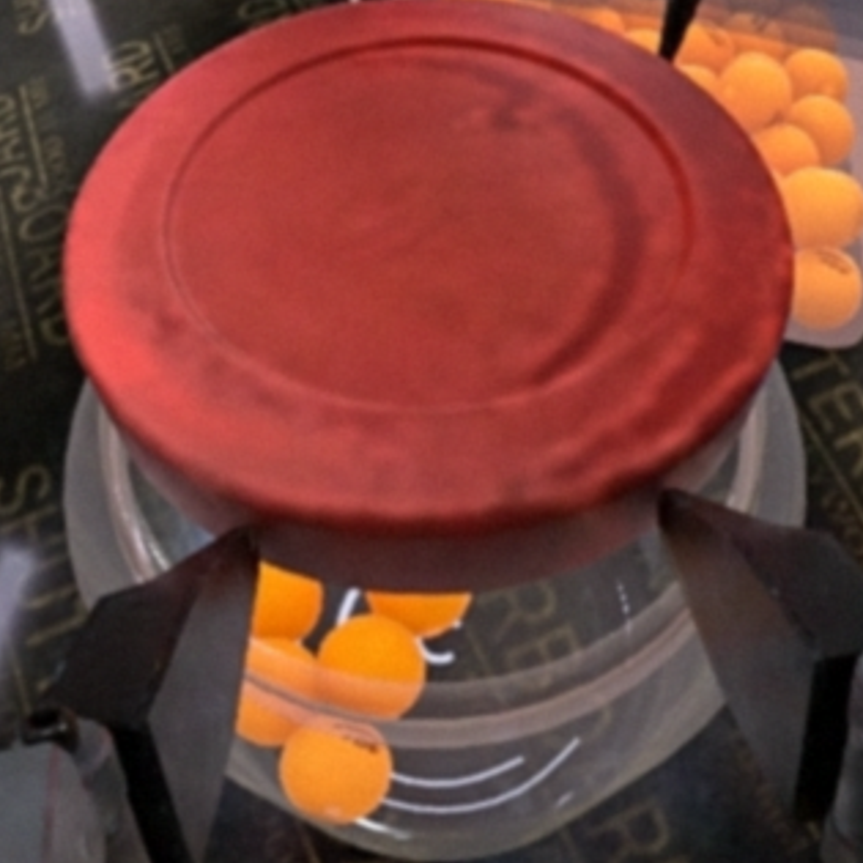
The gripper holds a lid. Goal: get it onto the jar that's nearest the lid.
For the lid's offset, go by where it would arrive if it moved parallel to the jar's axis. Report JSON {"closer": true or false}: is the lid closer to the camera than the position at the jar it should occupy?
{"closer": false}

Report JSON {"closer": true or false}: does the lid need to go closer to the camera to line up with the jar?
{"closer": true}

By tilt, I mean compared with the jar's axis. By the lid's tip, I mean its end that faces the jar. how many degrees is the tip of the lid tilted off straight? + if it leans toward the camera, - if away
+3°

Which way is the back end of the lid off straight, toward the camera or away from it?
Away from the camera, by 3°.

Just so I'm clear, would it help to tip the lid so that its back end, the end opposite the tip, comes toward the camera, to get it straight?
Yes
